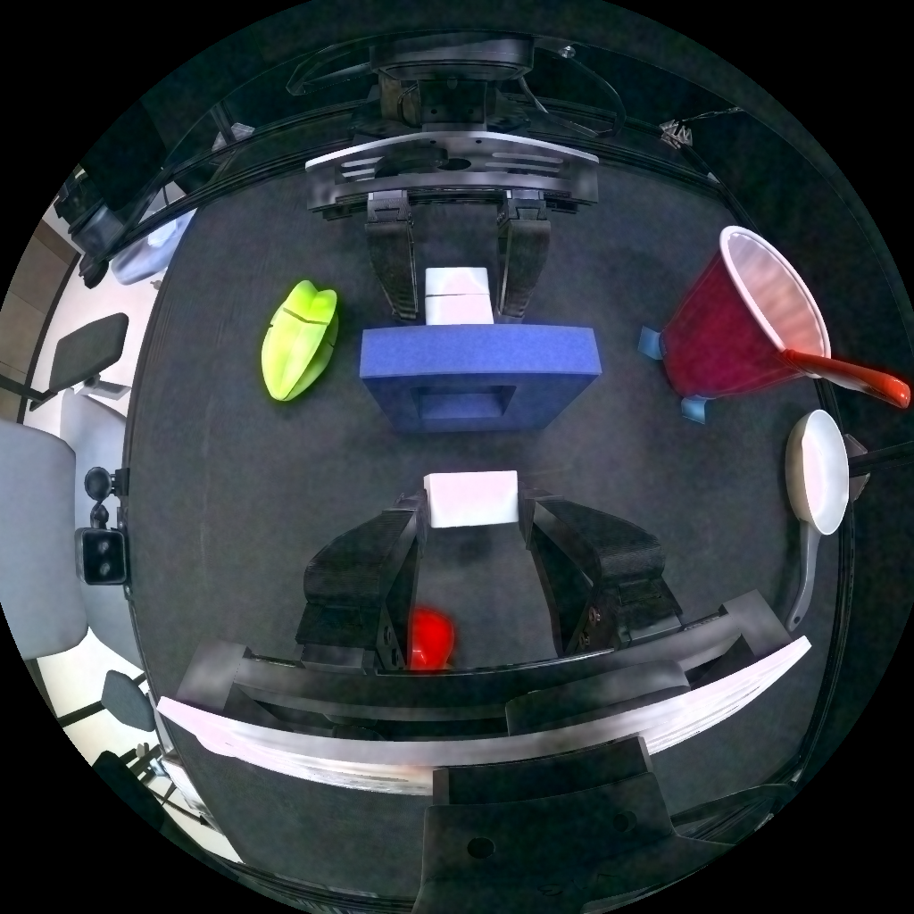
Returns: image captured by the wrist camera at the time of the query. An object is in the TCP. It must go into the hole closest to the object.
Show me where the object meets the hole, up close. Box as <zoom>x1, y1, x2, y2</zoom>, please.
<zoom>350, 350, 560, 560</zoom>
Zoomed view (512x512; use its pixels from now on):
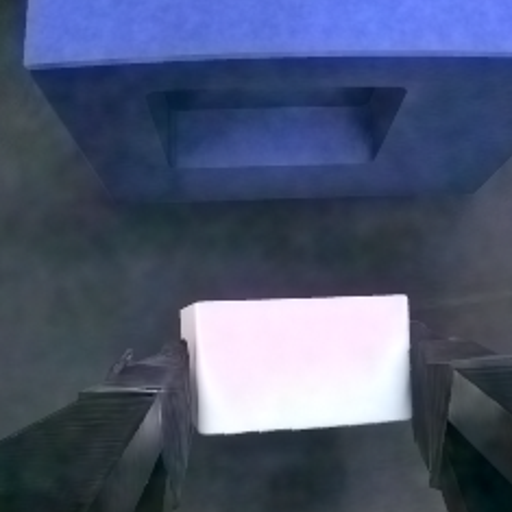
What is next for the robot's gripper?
Swing the object's rear end 5° closer to the camera, pivoting on its leading end. Twist it 8° counterclockwise, as seen from its rear end. Shift the object 9 mm closer to the camera. Then guide it straight in.
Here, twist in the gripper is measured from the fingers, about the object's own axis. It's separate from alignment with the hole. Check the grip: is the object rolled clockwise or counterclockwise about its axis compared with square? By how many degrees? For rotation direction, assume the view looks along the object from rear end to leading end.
Clockwise, 9°
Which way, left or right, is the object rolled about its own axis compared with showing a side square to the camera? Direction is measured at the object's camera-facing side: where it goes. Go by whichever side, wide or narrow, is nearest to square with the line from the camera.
Right
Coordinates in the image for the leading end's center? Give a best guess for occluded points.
[284, 302]
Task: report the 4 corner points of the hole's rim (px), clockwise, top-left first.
[143, 91], [411, 84], [372, 163], [169, 169]
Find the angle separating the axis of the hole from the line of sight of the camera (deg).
71°
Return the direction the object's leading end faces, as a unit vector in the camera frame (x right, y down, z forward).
[-0.04, -1.00, 0.09]
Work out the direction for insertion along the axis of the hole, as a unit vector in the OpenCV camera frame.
[-0.04, -0.98, 0.17]
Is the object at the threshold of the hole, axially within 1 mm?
No
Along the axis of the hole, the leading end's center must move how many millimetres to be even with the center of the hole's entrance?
30 mm
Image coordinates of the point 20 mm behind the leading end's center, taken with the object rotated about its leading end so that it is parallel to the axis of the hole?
[289, 410]
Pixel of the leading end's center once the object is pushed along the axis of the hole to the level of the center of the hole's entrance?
[278, 146]
